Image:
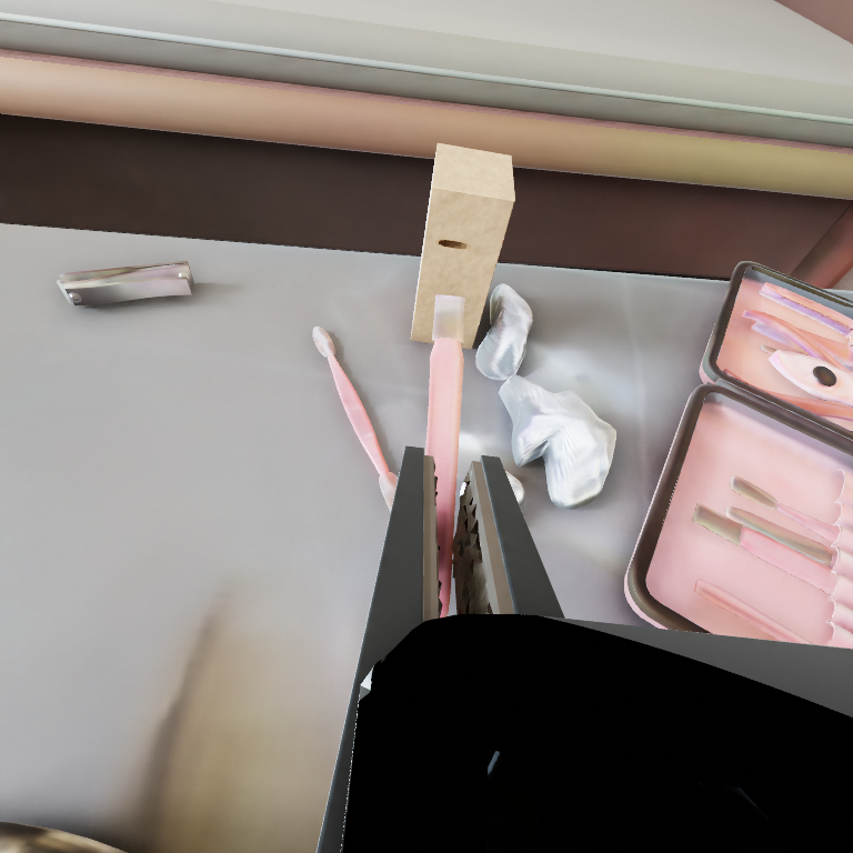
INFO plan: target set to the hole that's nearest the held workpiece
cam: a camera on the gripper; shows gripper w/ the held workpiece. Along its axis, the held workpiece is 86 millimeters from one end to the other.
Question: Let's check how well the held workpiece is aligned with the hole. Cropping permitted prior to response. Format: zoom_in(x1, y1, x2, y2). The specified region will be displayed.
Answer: zoom_in(340, 190, 550, 400)
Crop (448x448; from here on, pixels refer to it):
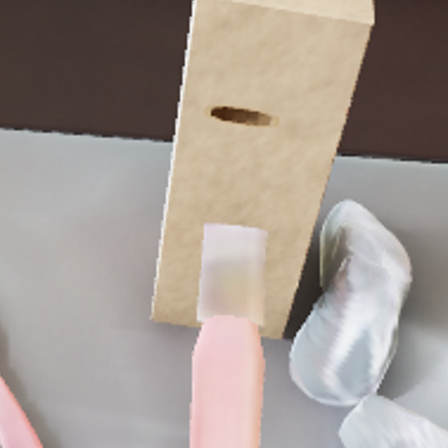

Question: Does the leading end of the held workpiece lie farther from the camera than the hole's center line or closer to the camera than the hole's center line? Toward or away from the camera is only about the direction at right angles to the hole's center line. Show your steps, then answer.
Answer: Leading end at (235, 228), hole at (242, 116)
Gap along the axis ≈ 31.4 mm
Pushed straight in, it lands at (243, 98)
Its miss has a component of 18.3 px closer to the camera
Scale that way ≈ 5.99 px/mm
Offset = 18.3 / 5.99 = 3.1 mm
Answer: closer

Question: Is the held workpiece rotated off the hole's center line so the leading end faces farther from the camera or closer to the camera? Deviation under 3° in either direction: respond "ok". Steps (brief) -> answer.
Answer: If it were straight, the held workpiece would be seen about 38° from end-on
It's seen about 53° from end-on
Its rear end leans 53 - 38 = 15° farther from the camera, so its leading end points closer to the camera
Answer: closer
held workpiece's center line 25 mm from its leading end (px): (226, 395)
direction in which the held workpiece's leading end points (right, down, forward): [0.06, -0.93, 0.37]
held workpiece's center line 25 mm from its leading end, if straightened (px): (227, 362)
